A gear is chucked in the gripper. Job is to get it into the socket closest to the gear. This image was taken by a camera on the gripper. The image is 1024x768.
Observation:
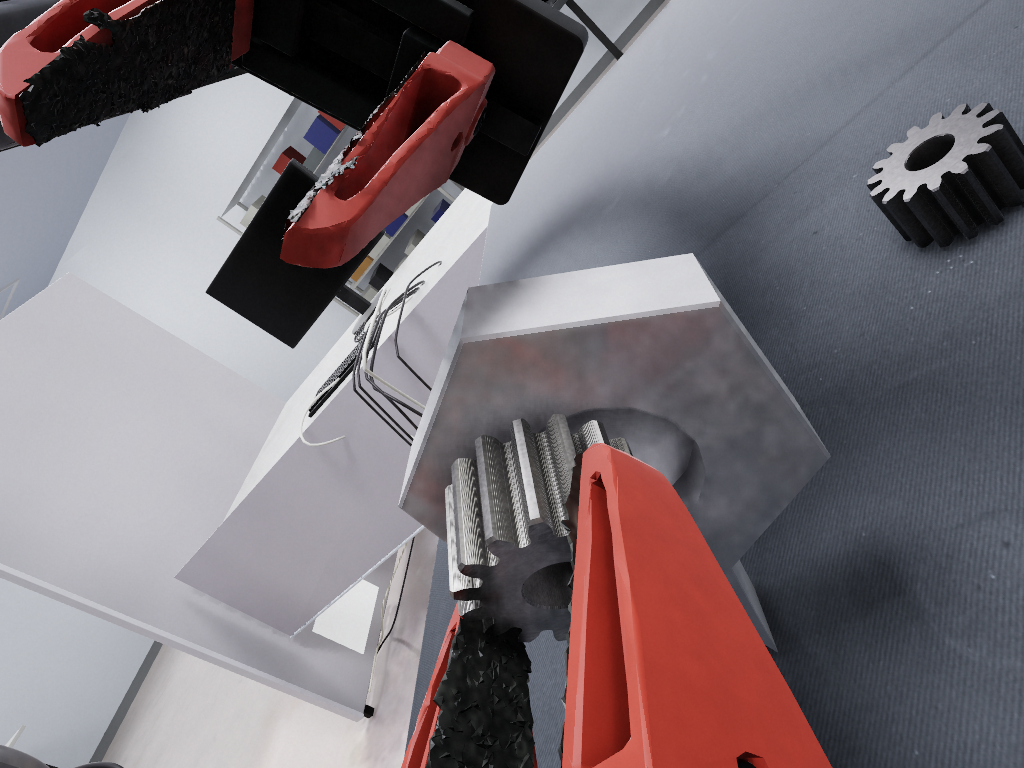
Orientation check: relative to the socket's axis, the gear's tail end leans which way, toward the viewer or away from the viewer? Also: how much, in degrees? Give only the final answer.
Away, 6°
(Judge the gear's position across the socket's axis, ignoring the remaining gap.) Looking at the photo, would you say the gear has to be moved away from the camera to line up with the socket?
Yes
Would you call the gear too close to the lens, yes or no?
Yes
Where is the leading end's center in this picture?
(541, 483)
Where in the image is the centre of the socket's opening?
(606, 484)
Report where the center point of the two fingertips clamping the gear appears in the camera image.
(530, 516)
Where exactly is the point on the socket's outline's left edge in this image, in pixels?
(510, 492)
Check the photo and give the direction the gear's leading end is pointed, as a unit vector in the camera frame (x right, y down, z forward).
[-0.12, -0.63, 0.77]
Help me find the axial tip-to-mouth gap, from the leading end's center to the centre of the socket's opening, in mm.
4.0 mm
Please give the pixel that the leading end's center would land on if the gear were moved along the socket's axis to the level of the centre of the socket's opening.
(540, 471)
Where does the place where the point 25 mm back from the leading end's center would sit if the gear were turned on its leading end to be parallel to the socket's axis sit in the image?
(545, 578)
